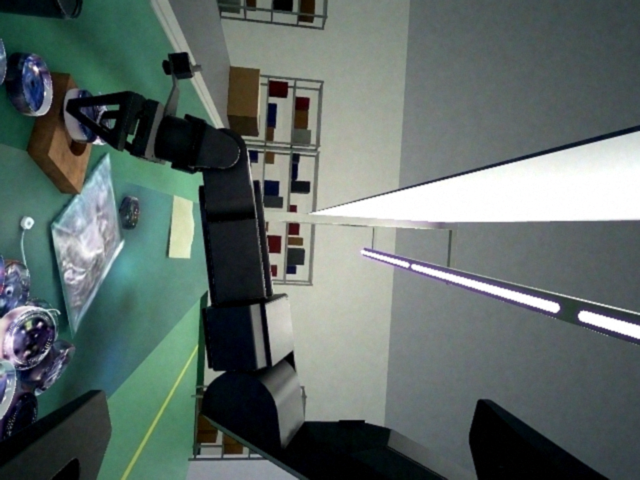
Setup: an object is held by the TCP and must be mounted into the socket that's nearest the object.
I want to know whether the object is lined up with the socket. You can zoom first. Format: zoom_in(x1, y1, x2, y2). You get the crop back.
zoom_in(10, 90, 150, 230)
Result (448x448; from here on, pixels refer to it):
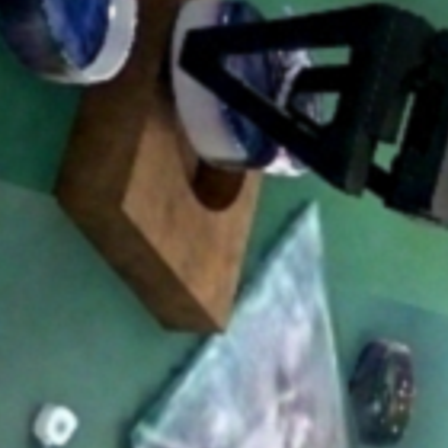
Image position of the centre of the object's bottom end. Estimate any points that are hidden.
[208, 83]
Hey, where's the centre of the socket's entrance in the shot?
[214, 126]
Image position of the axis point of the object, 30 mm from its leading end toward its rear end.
[291, 86]
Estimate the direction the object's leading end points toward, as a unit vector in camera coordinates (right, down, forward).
[-0.99, 0.01, -0.12]
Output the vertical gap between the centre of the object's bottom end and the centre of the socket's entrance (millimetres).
5 mm
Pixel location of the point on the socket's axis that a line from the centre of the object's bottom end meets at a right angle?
[228, 127]
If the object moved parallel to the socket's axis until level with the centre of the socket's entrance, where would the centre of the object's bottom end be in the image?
[194, 82]
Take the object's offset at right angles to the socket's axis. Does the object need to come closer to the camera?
No.
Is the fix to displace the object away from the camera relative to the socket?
Yes
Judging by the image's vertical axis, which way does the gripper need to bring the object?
Down
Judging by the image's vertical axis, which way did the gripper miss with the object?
Up
